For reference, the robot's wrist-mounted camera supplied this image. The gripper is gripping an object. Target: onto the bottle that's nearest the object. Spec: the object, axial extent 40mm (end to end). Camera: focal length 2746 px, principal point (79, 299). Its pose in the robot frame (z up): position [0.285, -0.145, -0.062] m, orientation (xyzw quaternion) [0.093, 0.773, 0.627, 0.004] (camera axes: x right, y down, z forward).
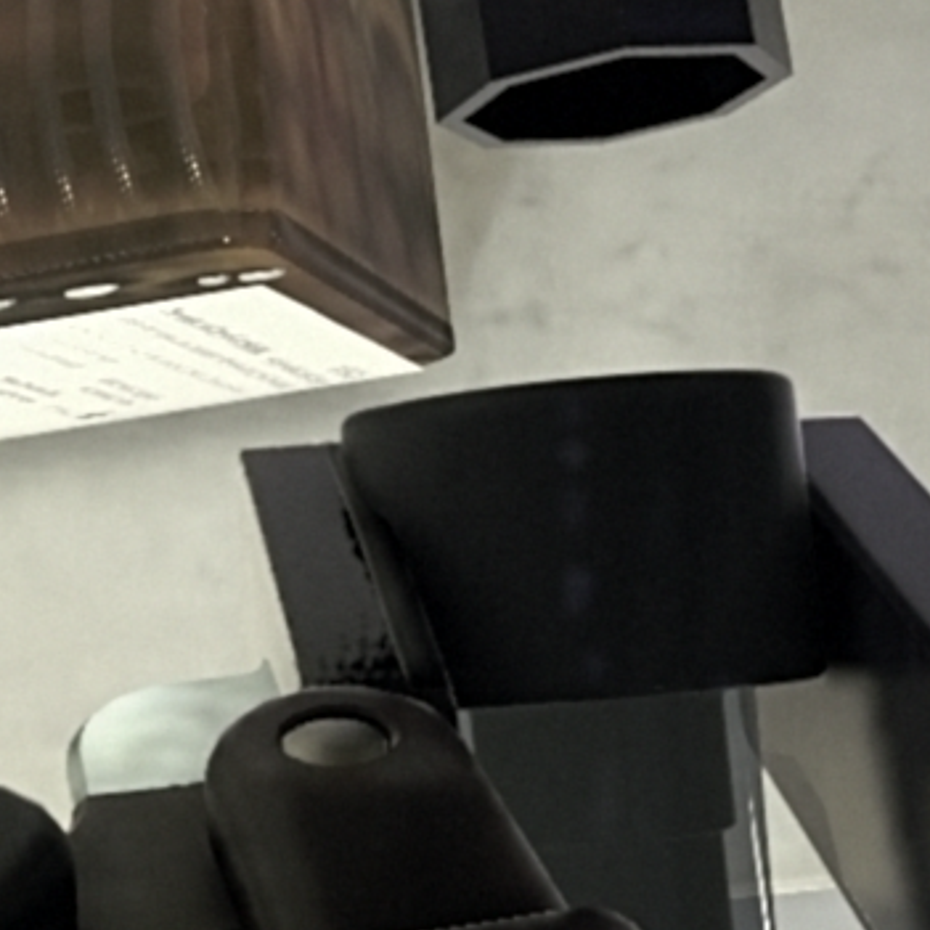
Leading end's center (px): (563, 396)
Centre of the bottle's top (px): (611, 99)
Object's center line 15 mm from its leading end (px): (590, 657)
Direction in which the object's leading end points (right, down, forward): [-0.08, -0.99, 0.13]
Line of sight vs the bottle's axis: 75°
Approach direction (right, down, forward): [-0.11, -0.97, 0.21]
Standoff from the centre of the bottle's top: 17 mm
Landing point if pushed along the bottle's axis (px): (520, 113)
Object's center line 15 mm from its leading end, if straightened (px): (602, 655)
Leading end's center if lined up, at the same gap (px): (656, 383)

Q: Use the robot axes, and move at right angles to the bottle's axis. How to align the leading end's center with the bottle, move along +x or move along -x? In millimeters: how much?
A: 5 mm -x

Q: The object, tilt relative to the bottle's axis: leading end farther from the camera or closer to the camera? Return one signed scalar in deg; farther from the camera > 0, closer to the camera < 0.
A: -4

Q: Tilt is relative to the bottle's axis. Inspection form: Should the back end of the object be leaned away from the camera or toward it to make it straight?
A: The back end should be leaned 4° toward the camera.

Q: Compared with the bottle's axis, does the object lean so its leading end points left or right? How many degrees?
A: 2° right

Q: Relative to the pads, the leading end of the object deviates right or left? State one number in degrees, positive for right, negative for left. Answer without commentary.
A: -1

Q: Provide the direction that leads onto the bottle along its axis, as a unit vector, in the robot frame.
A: [0.00, 0.00, -1.00]

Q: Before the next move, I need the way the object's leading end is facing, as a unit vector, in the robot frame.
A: [-0.04, -0.08, -1.00]

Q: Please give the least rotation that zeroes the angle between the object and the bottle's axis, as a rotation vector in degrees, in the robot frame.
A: [5, -2, 0]
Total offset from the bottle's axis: 5 mm
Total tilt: 5°
